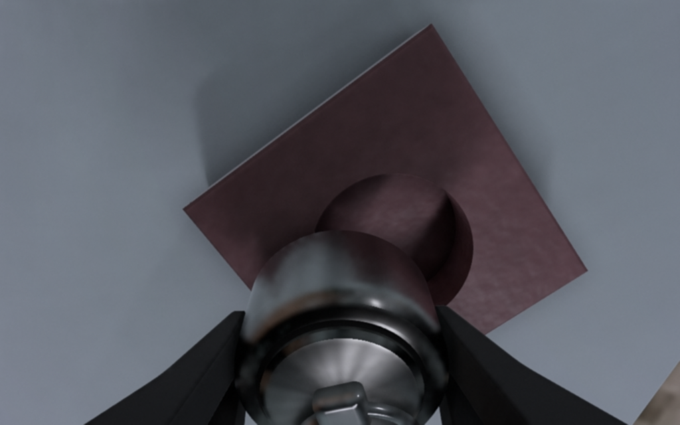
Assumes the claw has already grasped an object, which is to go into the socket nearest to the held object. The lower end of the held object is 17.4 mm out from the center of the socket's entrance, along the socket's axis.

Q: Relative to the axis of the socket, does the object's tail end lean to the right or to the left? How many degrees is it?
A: Left, 1°
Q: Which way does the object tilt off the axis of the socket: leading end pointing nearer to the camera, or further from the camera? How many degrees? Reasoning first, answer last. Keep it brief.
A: If it were straight, the object would be seen about 26° from end-on
It's seen about 36° from end-on
Its tail end leans 36 - 26 = 10° further from the camera, so its leading end points nearer to the camera
=> Nearer, 10°
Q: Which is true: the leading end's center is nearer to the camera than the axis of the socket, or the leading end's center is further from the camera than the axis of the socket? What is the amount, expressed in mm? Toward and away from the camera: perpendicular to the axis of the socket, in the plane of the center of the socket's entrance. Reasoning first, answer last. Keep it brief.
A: Leading end at (340, 308), socket at (392, 253)
Gap along the axis ≈ 17.4 mm
Pushed straight in, it lands at (339, 281)
Its miss has a component of 19.5 px further from the camera
Scale that way ≈ 3.34 px/mm
Offset = 19.5 / 3.34 = 5.8 mm
=> Further, 5.8 mm
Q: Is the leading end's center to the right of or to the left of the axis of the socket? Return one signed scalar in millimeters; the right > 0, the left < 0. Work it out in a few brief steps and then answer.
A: Leading end at (340, 308), socket at (392, 253)
Gap along the axis ≈ 17.4 mm
Pushed straight in, it lands at (339, 281)
Its miss has a component of 56.1 px to the left
Scale that way ≈ 3.57 px/mm
Offset = 56.1 / 3.57 = 15.7 mm
=> -15.7
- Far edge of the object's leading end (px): (353, 376)
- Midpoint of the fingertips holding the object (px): (340, 328)
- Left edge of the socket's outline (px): (312, 265)
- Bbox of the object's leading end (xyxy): [250, 228, 429, 377]
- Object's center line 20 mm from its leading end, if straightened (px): (341, 351)
